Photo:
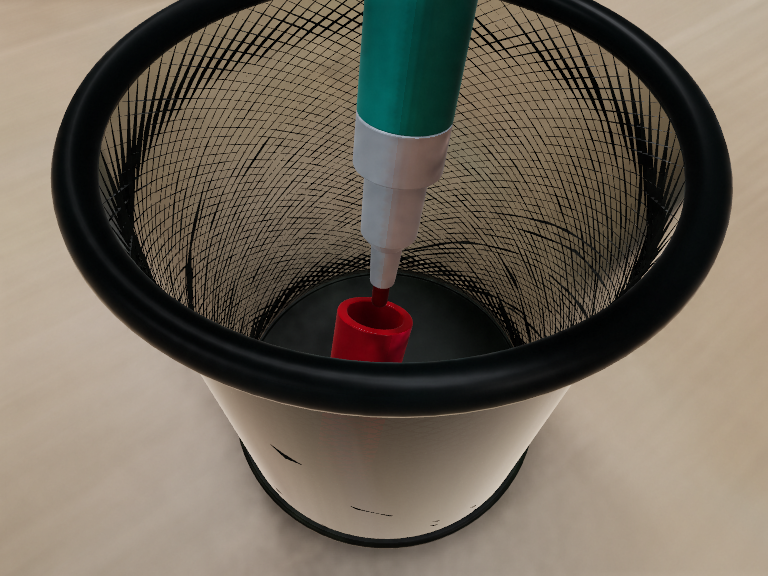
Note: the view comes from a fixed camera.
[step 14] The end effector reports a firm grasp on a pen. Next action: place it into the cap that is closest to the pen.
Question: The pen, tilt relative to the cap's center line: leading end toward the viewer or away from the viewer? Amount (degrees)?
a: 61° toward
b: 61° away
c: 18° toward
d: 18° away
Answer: d
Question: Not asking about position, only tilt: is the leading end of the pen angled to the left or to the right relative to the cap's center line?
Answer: right
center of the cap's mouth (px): (375, 314)
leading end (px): (378, 304)
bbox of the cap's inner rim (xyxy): [347, 300, 403, 328]
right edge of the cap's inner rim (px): (403, 320)
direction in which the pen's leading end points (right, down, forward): [-0.10, 0.73, 0.67]
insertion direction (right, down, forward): [-0.20, 0.89, 0.41]
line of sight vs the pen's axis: 46°
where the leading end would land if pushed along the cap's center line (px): (377, 312)
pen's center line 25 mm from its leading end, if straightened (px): (402, 194)
